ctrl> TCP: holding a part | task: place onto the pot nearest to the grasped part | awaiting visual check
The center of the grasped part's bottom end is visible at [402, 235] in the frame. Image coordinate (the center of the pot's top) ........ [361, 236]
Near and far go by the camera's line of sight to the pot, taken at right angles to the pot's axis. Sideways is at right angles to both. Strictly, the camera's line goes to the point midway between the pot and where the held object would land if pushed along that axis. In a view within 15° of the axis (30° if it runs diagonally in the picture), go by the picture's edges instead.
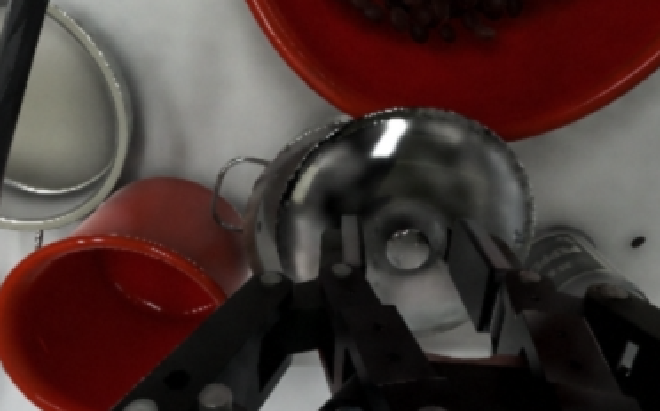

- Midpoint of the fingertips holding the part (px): [403, 243]
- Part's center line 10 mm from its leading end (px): [407, 248]
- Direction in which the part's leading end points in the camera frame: [0.03, -0.41, 0.91]
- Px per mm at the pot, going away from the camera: 2.2
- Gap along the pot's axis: 22 mm
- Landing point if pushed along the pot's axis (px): [392, 212]
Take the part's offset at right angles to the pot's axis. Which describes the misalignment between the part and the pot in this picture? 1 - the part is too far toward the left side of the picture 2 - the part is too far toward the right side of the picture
2
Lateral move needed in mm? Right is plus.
-15 mm
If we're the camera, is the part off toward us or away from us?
toward us
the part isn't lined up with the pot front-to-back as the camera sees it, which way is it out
forward, toward the camera
